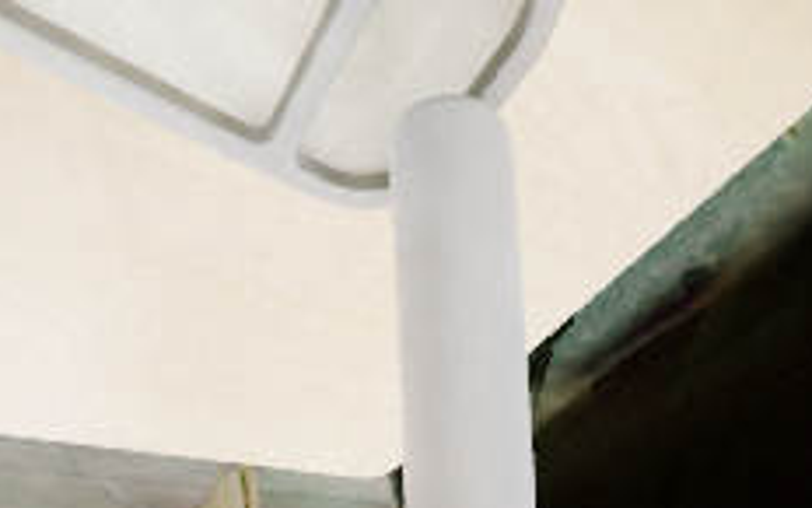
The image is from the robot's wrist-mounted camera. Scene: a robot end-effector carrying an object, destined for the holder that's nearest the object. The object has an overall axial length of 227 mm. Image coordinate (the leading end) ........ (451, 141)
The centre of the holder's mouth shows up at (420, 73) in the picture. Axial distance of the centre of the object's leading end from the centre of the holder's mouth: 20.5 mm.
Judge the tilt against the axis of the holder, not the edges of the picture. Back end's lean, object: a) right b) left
b

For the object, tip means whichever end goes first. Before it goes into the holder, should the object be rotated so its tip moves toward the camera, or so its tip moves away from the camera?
It should be rotated so its tip moves away from the camera.

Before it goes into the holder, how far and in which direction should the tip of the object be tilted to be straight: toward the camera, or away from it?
9° away from the camera

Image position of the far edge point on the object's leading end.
(463, 183)

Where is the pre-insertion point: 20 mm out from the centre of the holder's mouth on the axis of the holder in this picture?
(439, 145)

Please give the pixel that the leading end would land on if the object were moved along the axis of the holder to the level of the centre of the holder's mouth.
(431, 68)
